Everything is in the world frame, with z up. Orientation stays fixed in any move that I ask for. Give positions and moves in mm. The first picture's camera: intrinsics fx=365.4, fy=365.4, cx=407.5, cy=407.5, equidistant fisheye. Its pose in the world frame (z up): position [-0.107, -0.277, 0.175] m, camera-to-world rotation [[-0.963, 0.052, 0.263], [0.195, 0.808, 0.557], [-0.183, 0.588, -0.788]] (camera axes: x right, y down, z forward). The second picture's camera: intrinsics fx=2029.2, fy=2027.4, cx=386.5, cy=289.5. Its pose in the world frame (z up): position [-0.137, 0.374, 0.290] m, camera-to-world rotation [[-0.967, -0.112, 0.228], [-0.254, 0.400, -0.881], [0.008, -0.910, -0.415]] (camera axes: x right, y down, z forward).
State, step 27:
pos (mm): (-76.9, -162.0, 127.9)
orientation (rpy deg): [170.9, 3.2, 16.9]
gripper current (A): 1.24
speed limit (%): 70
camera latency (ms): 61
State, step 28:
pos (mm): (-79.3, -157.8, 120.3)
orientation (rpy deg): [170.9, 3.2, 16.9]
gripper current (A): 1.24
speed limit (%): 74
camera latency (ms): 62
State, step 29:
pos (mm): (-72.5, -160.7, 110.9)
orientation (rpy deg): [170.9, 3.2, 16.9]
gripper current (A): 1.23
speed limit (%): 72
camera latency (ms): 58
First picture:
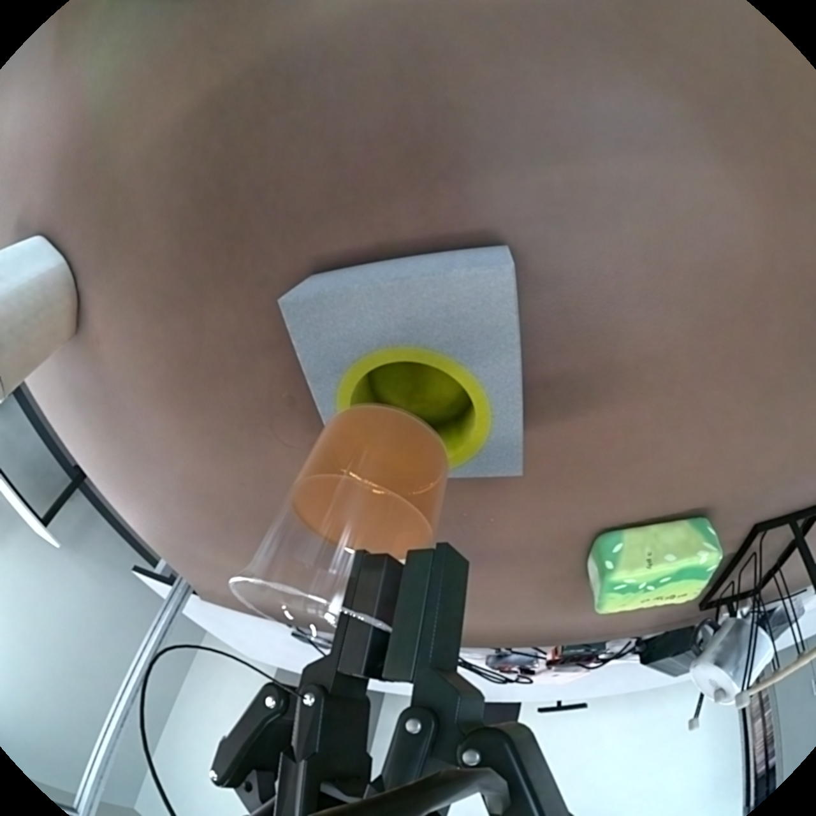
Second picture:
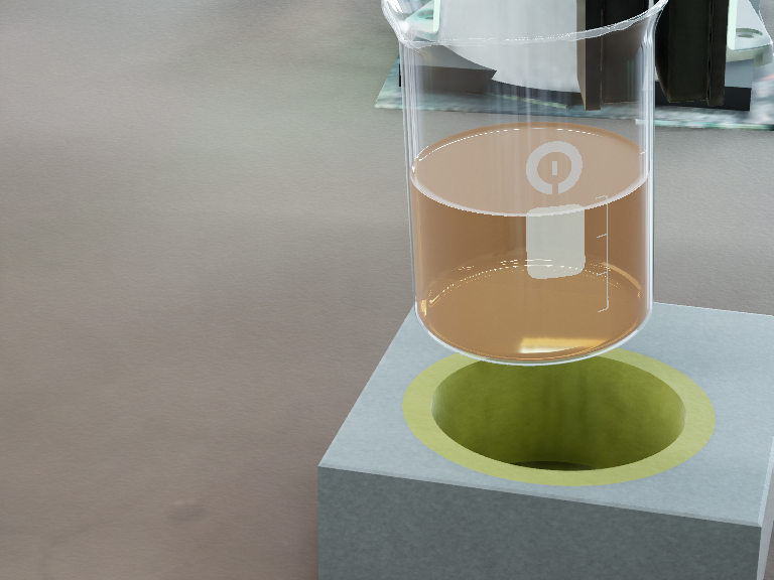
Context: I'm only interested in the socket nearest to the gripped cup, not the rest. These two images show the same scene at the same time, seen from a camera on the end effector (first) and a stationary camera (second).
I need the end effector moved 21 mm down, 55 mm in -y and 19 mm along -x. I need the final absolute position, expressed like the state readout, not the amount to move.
(-91.5, -215.7, 89.9)
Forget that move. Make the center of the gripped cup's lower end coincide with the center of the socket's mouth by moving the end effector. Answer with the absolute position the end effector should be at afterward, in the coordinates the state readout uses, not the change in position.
(-81.1, -159.8, 82.0)
